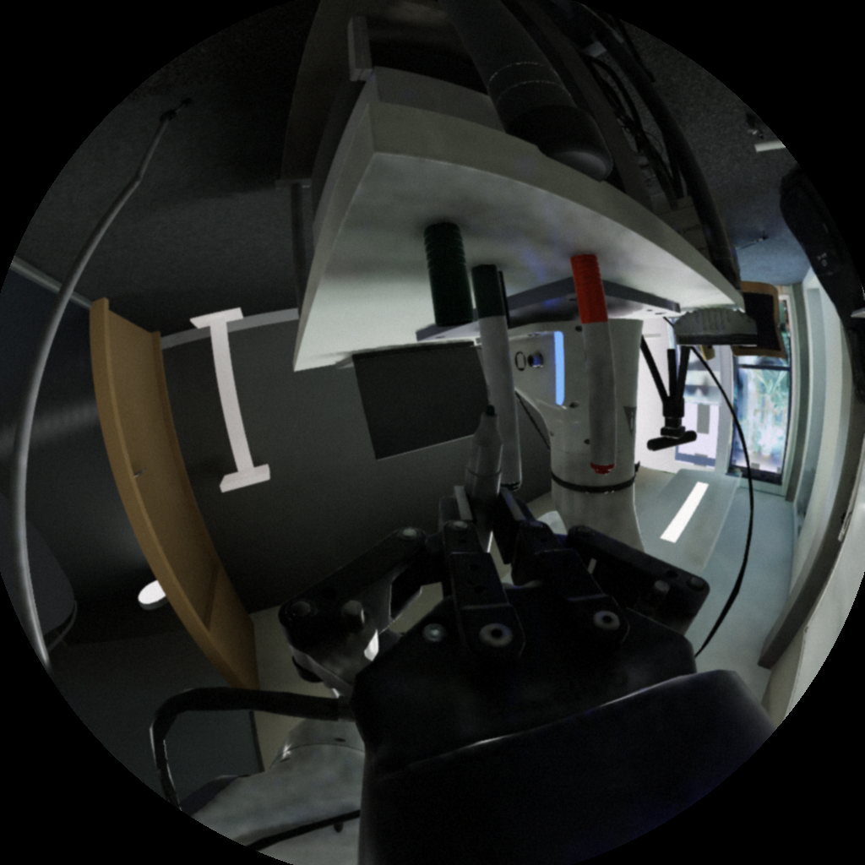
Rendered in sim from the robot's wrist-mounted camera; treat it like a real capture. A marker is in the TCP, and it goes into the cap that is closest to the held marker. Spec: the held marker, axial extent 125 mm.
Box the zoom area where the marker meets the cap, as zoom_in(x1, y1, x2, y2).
zoom_in(350, 270, 580, 500)
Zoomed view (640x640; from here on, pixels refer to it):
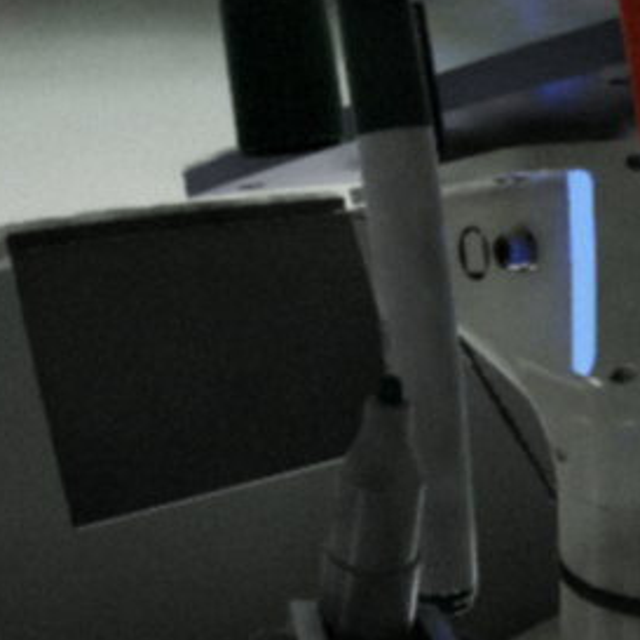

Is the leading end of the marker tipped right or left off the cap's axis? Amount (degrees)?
Right, 11.0°

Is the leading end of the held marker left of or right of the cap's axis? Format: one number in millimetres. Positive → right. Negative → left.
+9.7

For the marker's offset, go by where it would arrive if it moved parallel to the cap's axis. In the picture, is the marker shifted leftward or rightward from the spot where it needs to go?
It's shifted rightward.

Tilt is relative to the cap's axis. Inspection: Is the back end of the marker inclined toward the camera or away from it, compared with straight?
The back end is inclined 10.8° away from the camera.

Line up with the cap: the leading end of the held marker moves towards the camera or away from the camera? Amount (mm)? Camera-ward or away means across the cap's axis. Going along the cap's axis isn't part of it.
Hard to tell from this view: probably between 9.0 mm towards and 3.0 mm away. A closer look or another angle would help.
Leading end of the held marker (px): [391, 376]
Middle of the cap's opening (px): [293, 147]
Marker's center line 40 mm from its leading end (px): [368, 600]
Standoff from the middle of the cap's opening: 35.6 mm
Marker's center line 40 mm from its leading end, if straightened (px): [416, 620]
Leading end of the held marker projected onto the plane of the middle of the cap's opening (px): [358, 139]
